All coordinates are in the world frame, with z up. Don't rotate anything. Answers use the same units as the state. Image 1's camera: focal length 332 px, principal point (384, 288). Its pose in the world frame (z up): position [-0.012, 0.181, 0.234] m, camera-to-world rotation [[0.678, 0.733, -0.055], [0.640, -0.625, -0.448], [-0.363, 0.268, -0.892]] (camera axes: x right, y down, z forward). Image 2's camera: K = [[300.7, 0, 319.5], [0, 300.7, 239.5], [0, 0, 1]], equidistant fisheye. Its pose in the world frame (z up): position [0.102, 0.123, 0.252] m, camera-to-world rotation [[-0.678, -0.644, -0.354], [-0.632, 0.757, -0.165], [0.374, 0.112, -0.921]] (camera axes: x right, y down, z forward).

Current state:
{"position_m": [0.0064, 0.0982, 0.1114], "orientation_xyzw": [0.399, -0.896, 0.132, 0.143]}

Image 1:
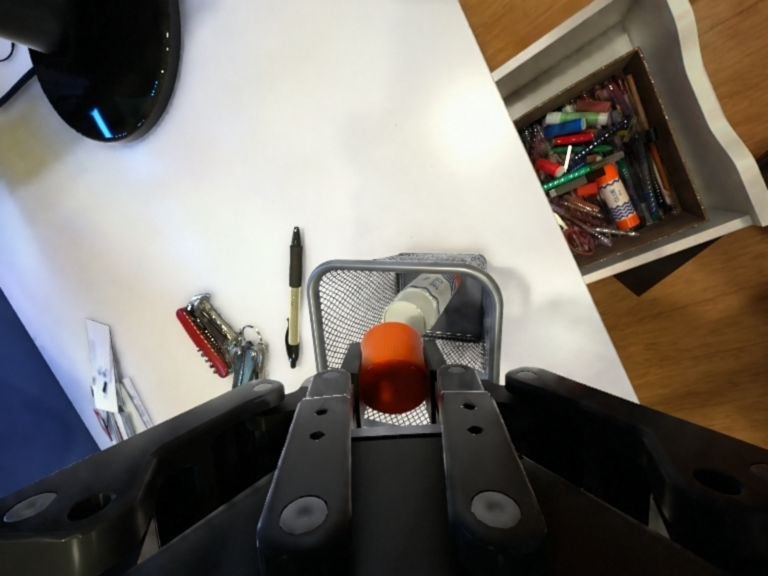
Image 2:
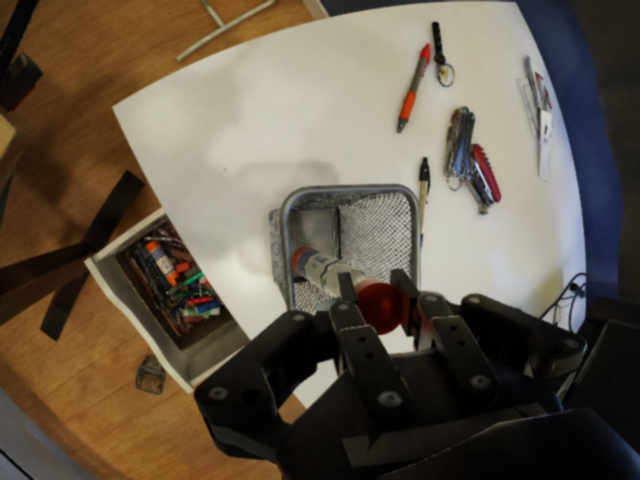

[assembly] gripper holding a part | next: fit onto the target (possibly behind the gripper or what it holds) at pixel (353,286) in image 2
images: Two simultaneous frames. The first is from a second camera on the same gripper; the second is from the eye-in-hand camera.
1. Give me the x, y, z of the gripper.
[0.0064, 0.0982, 0.1114]
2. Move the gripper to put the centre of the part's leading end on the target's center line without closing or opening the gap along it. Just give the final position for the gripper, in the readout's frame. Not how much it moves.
[0.0036, 0.0946, 0.1114]
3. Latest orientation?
[0.399, -0.896, 0.132, 0.143]
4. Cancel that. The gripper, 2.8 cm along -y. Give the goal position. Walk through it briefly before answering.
Now at [0.0064, 0.0982, 0.1114]
Move by [0.0000, -0.0280, 0.0000]
x: 0.0064 + 0.0000 = 0.0064
y: 0.0982 - 0.0280 = 0.0702
z: 0.1114 + 0.0000 = 0.1114
Answer: [0.0064, 0.0702, 0.1114]
